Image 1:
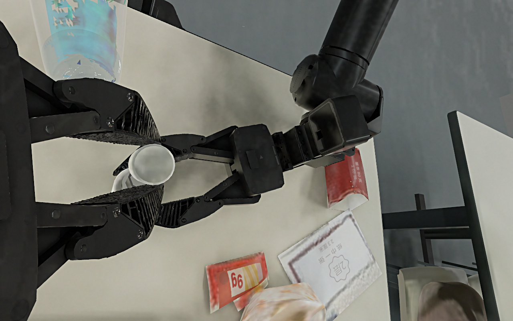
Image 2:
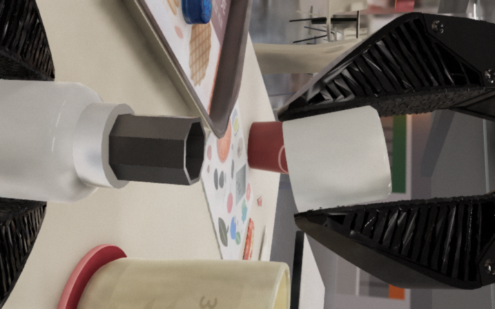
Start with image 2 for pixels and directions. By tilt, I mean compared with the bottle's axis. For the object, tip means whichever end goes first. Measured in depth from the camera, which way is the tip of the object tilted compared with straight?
Toward the camera
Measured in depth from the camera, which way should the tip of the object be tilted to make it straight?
Away from the camera
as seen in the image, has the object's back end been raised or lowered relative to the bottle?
it's been raised.
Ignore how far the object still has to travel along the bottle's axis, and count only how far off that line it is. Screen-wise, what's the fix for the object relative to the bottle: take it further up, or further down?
Take it further up on the screen.
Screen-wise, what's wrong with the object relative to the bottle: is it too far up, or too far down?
It's too far down on the screen.
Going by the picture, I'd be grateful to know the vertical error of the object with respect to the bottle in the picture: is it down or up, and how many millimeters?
Down, 2.9 mm
